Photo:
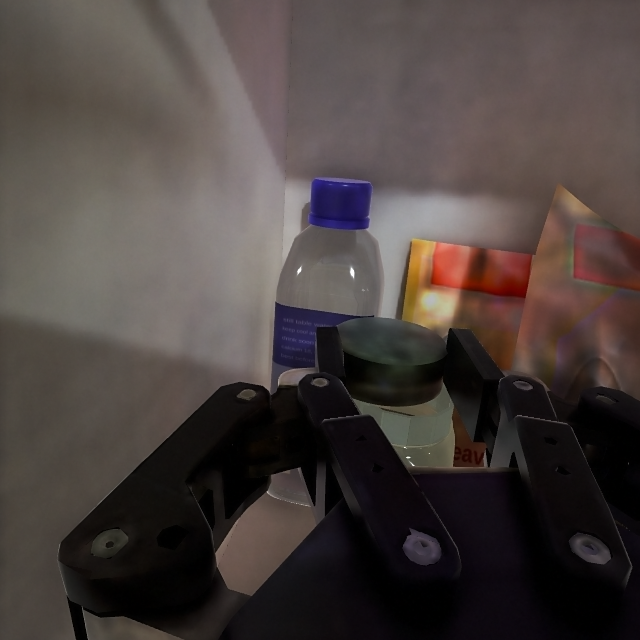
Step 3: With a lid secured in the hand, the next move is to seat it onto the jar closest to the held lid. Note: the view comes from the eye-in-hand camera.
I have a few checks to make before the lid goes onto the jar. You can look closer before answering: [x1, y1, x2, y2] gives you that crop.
[270, 260, 510, 500]
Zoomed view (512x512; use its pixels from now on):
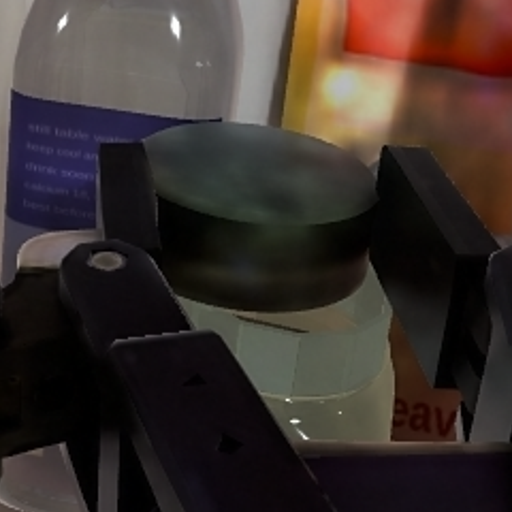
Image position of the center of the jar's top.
(285, 278)
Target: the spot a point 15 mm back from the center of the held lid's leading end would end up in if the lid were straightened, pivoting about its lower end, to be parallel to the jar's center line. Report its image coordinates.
(250, 170)
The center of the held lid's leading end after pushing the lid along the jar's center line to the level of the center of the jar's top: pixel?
(236, 278)
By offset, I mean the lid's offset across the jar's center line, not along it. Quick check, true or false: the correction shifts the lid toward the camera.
False
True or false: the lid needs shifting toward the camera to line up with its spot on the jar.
False
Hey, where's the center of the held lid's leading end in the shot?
(240, 248)
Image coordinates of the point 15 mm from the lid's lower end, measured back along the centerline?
(251, 170)
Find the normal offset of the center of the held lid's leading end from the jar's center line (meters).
0.009 m
